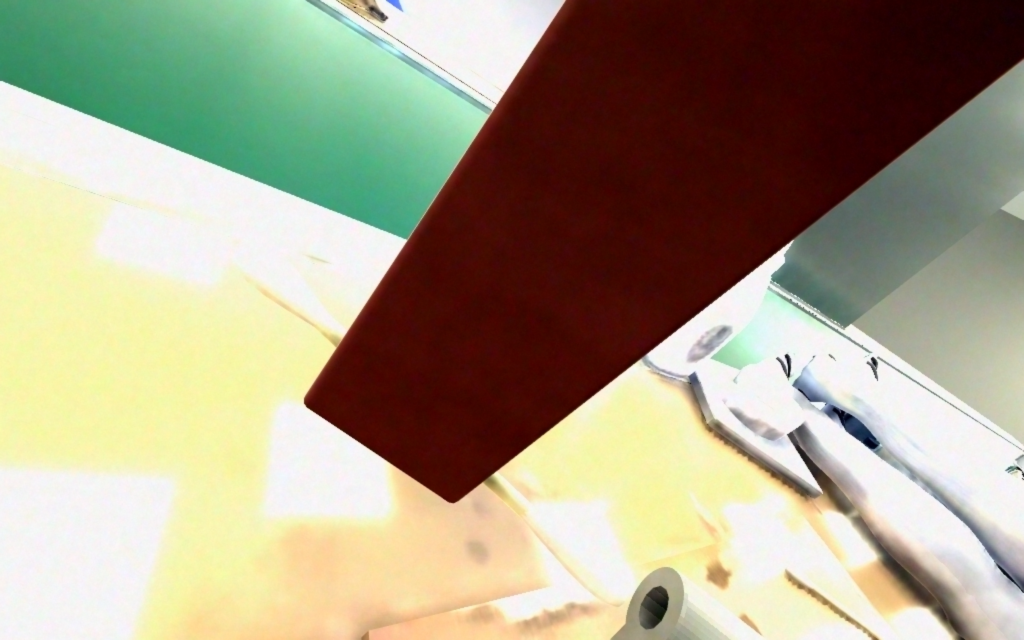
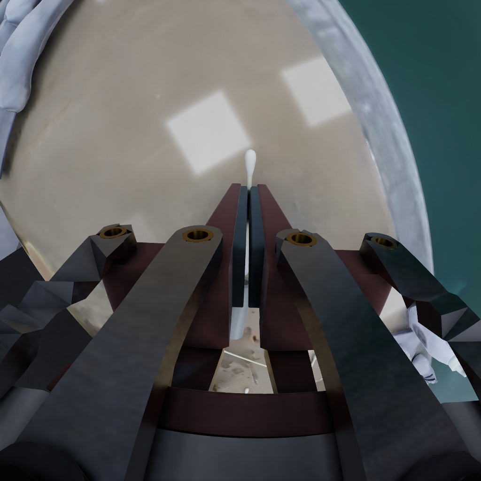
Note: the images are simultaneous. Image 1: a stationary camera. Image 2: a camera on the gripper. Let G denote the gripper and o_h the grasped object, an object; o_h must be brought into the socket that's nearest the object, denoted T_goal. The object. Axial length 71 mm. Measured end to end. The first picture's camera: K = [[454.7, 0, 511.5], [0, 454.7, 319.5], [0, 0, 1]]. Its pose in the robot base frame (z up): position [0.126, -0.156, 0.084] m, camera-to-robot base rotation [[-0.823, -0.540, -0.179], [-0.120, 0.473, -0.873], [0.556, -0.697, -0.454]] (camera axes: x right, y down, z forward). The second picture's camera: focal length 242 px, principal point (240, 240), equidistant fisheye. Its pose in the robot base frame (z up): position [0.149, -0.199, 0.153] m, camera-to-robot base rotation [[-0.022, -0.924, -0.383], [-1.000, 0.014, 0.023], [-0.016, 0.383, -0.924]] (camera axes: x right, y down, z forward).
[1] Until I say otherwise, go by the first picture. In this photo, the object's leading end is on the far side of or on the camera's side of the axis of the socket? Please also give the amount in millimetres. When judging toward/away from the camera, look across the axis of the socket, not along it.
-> Far side, 2.1 mm
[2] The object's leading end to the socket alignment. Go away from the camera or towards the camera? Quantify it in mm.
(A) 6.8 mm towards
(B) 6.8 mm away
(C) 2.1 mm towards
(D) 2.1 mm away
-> C
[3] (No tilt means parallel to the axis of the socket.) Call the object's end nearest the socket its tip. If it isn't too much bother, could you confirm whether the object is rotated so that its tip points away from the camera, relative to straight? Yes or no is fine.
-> Yes
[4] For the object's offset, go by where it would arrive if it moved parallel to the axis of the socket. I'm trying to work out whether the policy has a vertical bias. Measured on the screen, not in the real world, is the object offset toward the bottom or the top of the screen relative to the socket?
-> Bottom
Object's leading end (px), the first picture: (622, 600)
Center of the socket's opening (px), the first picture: (653, 607)
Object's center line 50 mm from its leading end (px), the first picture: (376, 372)
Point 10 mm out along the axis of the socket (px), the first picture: (599, 565)
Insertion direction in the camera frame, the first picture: [0.79, 0.62, 0.02]
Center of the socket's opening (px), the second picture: (243, 281)
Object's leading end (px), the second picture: (245, 274)
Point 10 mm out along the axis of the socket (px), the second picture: (246, 266)
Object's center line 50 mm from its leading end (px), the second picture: (248, 194)
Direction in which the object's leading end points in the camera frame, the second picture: [-0.02, 0.81, 0.59]
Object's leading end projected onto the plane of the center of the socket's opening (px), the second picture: (244, 279)
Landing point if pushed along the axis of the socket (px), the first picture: (640, 614)
